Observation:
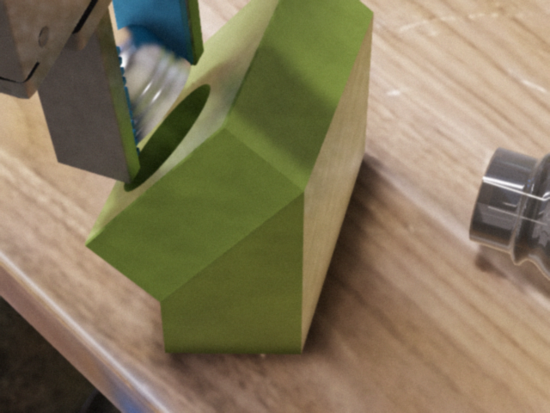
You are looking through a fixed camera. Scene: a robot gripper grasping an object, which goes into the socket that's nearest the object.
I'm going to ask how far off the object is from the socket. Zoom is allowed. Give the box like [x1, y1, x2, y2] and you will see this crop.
[40, 0, 250, 210]
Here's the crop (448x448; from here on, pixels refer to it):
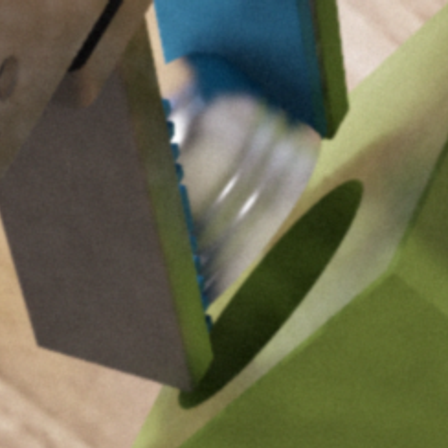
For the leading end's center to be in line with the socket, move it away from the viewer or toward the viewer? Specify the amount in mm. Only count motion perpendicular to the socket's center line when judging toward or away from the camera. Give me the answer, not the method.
1.8 mm away
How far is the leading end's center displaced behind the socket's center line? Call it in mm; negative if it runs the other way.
-1.8
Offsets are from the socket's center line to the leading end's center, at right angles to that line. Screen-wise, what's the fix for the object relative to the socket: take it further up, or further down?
Take it further down on the screen.
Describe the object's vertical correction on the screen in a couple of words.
Move it down
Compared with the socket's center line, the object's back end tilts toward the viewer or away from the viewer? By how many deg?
3 degrees toward
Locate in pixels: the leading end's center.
(236, 232)
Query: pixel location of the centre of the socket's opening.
(269, 293)
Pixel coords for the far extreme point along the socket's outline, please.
(248, 275)
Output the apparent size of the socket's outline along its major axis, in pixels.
288
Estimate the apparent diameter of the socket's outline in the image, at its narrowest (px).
58
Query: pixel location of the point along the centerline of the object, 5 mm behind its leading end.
(207, 209)
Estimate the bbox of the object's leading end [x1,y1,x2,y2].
[152, 131, 321, 334]
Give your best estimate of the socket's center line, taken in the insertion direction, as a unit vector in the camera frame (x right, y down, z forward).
[0.76, 0.60, 0.27]
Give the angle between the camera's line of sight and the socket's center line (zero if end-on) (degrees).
78
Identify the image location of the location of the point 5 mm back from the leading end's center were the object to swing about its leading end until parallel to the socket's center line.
(206, 209)
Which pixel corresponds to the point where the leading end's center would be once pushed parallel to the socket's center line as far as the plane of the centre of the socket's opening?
(288, 274)
